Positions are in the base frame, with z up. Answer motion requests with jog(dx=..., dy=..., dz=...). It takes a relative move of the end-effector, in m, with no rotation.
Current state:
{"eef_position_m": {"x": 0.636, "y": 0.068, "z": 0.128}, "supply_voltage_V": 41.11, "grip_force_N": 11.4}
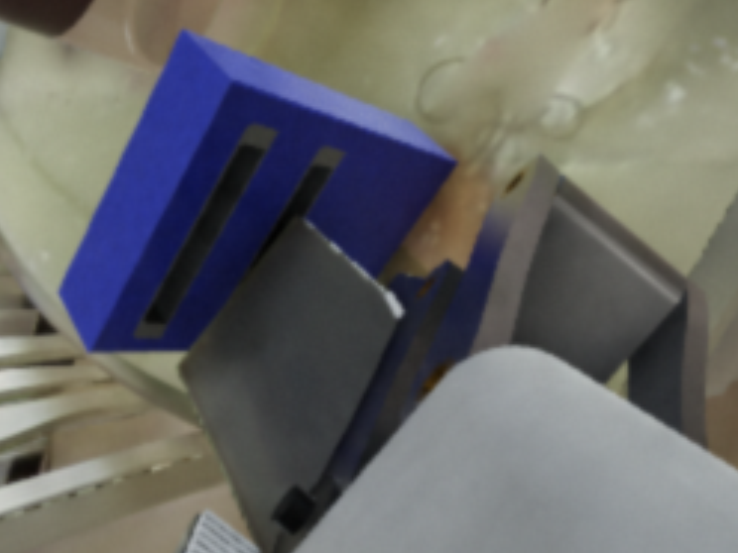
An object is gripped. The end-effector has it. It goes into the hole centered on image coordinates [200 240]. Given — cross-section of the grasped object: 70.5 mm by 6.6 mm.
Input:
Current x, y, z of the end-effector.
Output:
{"x": 0.636, "y": 0.068, "z": 0.128}
